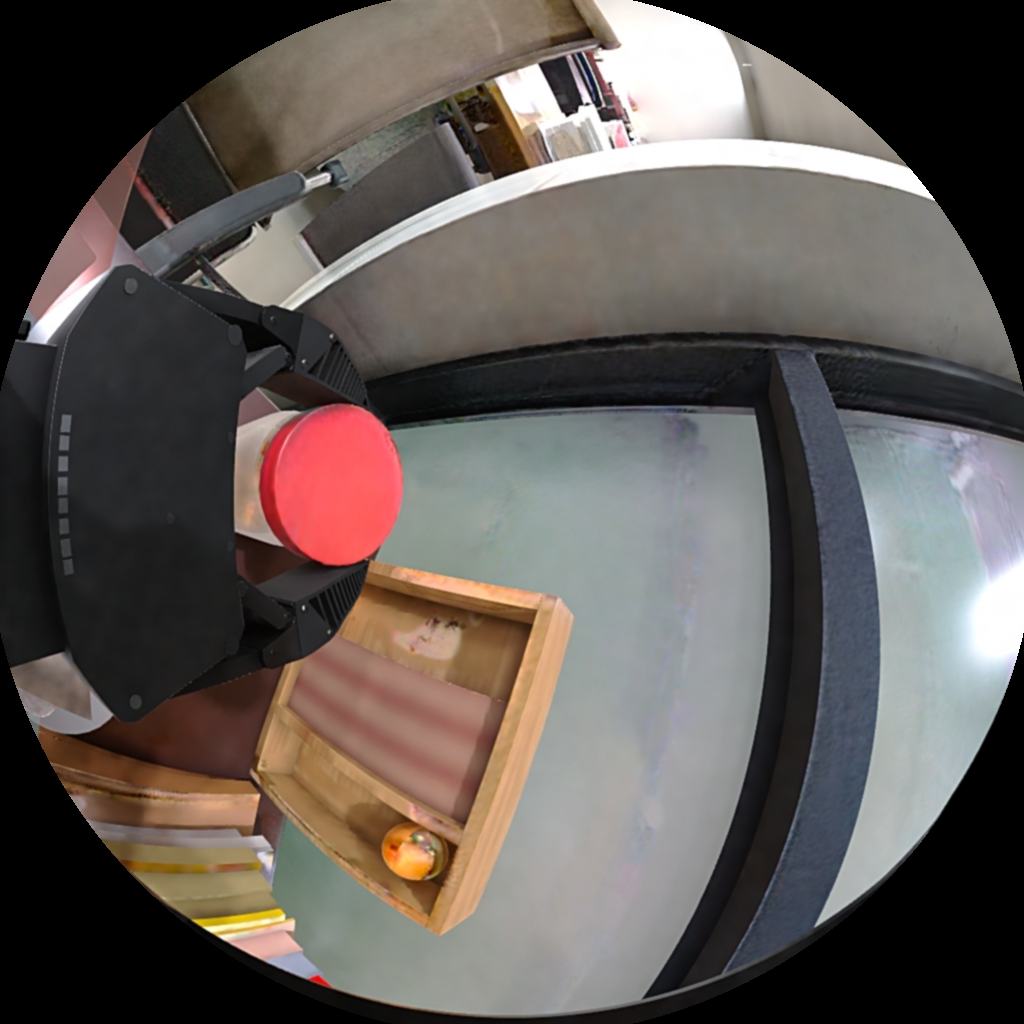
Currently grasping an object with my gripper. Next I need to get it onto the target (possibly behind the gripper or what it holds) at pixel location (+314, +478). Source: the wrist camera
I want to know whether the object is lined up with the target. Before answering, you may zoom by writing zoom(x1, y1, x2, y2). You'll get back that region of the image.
zoom(180, 340, 430, 590)
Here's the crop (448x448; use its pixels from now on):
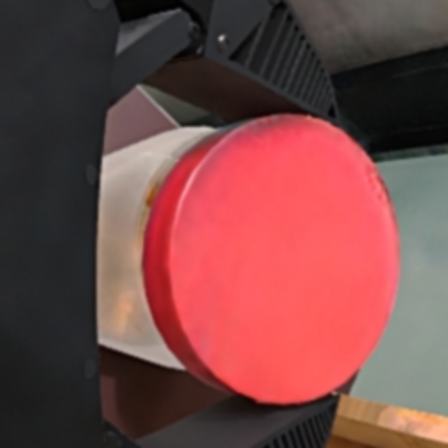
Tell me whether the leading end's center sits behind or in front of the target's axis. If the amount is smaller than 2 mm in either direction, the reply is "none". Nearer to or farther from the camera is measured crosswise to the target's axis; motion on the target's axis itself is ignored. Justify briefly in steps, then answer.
Leading end at (265, 258), target at (240, 247)
Gap along the axis ≈ 7.4 mm
Pushed straight on, it lands at (251, 258)
Its miss has a component of 11.6 px away from the viewer
Scale that way ≈ 3.06 px/mm
Offset = 11.6 / 3.06 = 3.8 mm
=> behind
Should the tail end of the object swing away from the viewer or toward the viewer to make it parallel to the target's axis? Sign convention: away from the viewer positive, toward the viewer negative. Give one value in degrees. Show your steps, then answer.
If it were straight, the object would be seen about 33° from end-on
It's seen about 33° from end-on
Its tail end leans 33 - 33 = 0°
=> 0
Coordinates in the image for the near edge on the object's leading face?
(141, 261)
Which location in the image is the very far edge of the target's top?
(331, 247)
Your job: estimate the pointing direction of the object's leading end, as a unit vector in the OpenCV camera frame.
[-0.88, -0.06, 0.47]
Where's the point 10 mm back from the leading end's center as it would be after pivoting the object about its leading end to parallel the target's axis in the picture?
(287, 259)
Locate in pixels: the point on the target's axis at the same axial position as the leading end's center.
(254, 247)
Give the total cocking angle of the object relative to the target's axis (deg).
0
